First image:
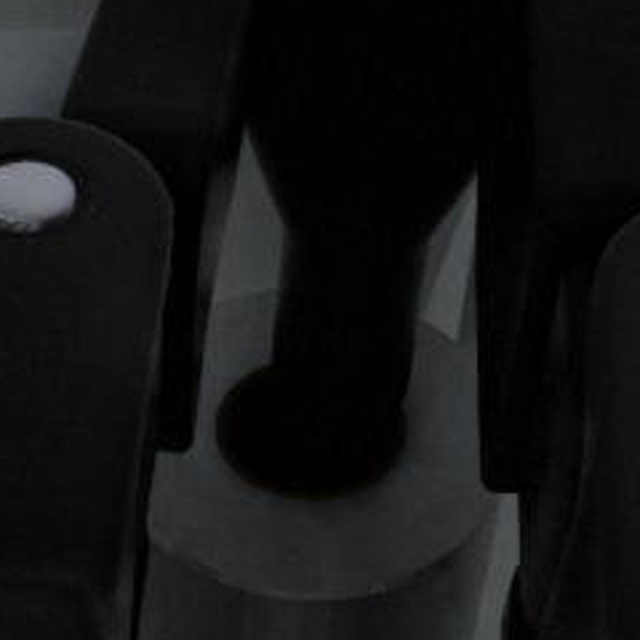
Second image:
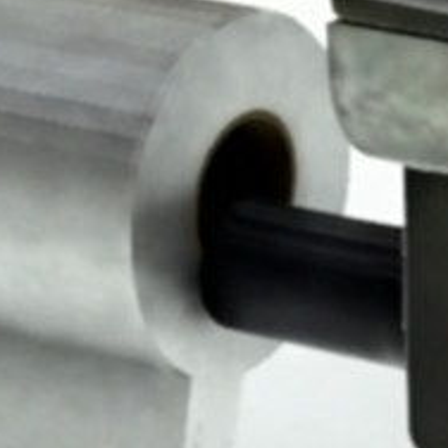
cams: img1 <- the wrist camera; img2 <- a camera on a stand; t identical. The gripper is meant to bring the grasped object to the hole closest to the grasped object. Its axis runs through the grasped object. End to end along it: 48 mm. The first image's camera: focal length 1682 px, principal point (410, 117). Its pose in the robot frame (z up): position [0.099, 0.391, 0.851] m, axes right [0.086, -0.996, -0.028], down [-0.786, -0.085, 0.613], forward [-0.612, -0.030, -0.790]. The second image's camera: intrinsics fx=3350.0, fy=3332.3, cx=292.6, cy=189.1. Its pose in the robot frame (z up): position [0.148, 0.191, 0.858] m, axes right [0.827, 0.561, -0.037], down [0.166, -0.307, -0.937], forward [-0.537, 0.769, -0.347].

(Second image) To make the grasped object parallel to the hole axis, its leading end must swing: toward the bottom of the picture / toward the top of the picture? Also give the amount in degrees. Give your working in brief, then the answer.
Leading end at (237, 262)
10 mm back along its center line: (340, 284)
If it were straight, that would be at (341, 285)
The difference has a component of 0.8 px toward the top of the picture
At about 12.83 px/mm, that's 0.8 / 12.83 = 0.1 mm
Its back end leans asin(0.1 / 10) = 1° that way, so its leading end points toward the bottom of the picture
Final answer: up, 1°

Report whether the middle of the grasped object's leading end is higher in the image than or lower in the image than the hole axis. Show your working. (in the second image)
Leading end at (237, 262), hole at (245, 197)
Gap along the axis ≈ 0.2 mm
Pushed straight in, it lands at (234, 261)
Its miss has a component of 65.1 px toward the bottom of the picture
Scale that way ≈ 12.57 px/mm
Offset = 65.1 / 12.57 = 5.2 mm
Final answer: lower

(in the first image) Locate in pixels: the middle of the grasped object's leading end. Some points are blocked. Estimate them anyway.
(339, 378)

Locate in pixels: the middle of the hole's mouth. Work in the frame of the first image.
(311, 425)

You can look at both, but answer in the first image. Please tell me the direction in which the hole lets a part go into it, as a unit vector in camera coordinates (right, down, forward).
[-0.10, 0.78, 0.61]

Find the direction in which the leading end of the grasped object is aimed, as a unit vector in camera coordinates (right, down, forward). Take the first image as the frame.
[-0.11, 0.78, 0.62]

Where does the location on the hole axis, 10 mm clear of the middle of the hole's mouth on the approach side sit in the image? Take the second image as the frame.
(350, 219)

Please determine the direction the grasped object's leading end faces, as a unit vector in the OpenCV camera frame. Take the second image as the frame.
[-0.81, -0.16, 0.56]

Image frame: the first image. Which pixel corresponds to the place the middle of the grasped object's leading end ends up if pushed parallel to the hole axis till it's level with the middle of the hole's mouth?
(339, 380)
